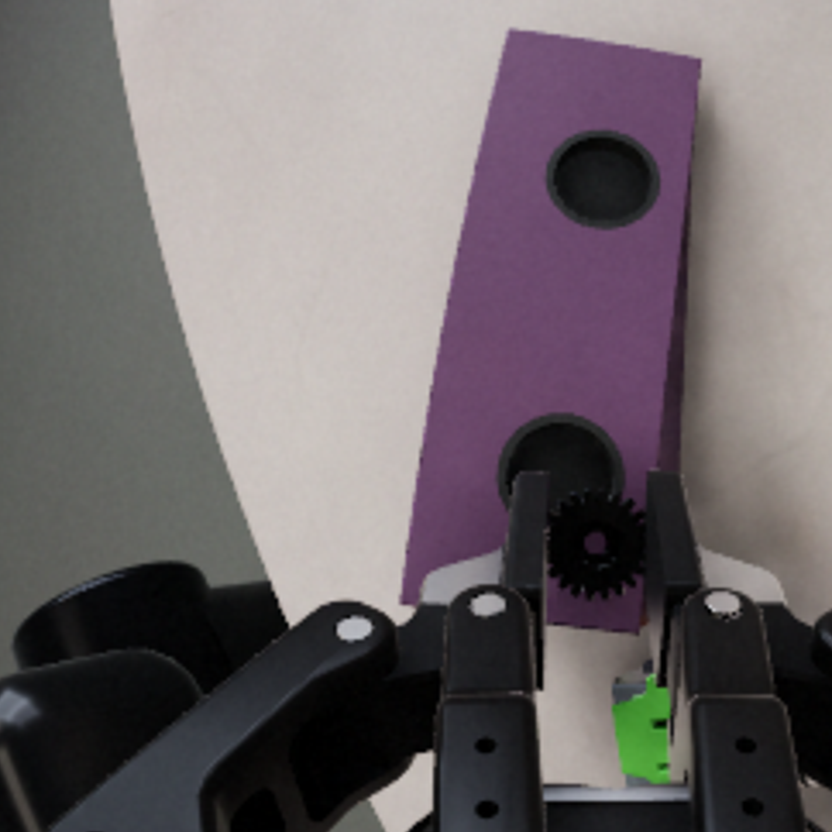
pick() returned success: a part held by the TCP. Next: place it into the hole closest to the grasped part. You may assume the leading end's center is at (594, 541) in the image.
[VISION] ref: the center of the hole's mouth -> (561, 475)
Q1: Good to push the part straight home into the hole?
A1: Not yet. Tilt the part's rear end 2.6° right and 6.7° toward the top of the picture, pivoting on its leading end. Shift the part 6.2 mm left and 16.1 mm toward the top of the picture. Then slide it straight in.
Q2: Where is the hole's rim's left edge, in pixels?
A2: (506, 474)
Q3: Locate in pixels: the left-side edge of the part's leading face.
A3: (540, 540)
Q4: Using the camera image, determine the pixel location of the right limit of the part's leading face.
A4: (647, 542)
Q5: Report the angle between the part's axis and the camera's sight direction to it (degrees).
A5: 3.1°
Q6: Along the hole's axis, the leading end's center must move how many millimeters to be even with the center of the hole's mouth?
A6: Hard to tell when looking along the axis: roughly 10 to 31 mm. A side view would settle it.
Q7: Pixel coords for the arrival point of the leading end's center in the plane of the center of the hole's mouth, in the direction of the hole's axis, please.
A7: (587, 547)
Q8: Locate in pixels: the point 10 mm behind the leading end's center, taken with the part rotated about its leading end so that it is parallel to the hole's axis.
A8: (598, 537)
